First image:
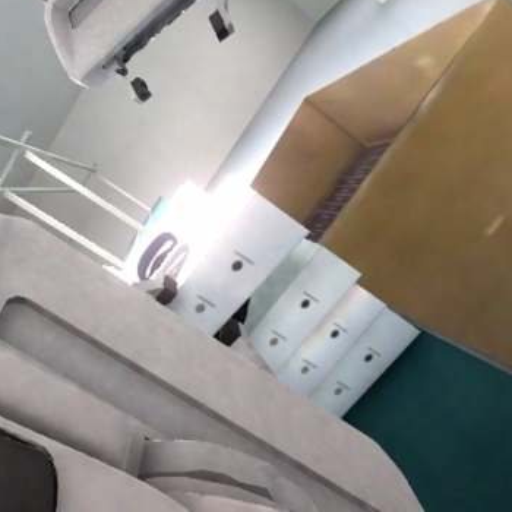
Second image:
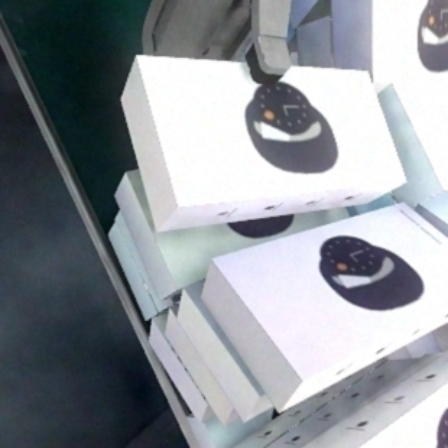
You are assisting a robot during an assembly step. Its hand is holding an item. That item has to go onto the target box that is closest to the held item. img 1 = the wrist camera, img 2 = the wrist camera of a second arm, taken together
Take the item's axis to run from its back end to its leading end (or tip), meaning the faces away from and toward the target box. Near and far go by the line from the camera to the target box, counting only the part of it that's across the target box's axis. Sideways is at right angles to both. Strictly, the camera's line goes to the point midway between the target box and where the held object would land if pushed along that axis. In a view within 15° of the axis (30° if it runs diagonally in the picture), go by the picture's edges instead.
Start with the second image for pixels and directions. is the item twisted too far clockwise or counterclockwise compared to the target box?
clockwise

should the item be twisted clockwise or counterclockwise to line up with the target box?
counterclockwise

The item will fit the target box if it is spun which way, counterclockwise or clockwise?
counterclockwise

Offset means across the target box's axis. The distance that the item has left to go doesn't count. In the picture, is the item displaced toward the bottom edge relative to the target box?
No
